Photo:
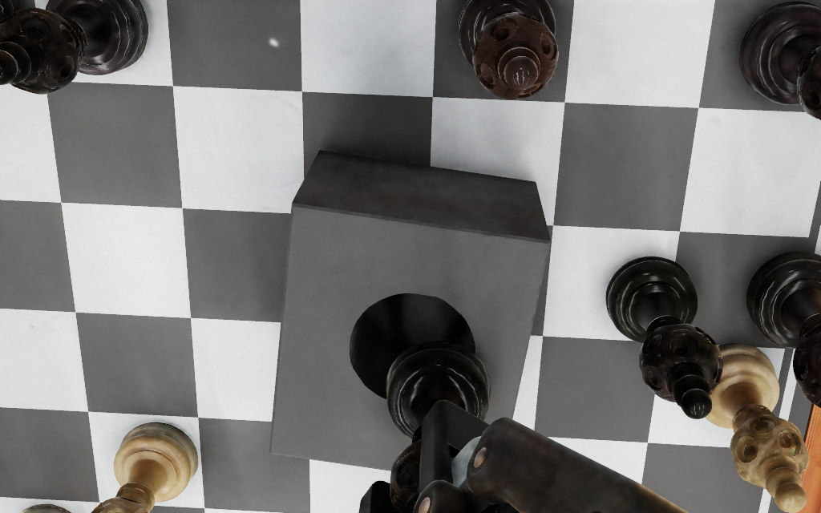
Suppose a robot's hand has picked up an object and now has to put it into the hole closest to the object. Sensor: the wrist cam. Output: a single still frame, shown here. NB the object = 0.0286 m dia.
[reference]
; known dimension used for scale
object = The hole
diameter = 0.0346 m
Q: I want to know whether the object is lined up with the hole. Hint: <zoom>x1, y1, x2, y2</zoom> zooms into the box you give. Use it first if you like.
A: <zoom>280, 183, 610, 513</zoom>
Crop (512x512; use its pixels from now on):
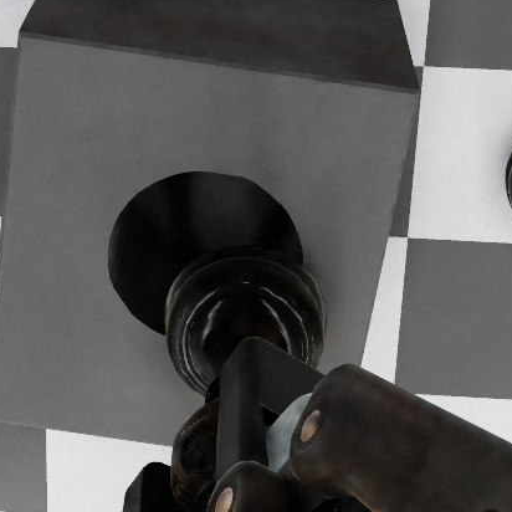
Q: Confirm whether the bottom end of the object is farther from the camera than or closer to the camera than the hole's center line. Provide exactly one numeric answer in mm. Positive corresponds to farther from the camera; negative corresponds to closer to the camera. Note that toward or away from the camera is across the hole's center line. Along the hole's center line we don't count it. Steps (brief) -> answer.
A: Leading end at (246, 315), hole at (205, 260)
Gap along the axis ≈ 3.7 mm
Pushed straight in, it lands at (246, 304)
Its miss has a component of 40.8 px farther from the camera
Scale that way ≈ 4.93 px/mm
Offset = 40.8 / 4.93 = 8.3 mm
So: 8.3
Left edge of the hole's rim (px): (106, 253)
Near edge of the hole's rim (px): (211, 170)
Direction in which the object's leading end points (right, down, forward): [0.06, -0.38, 0.92]
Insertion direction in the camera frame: [0.05, -0.38, 0.92]
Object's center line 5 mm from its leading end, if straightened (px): (245, 330)
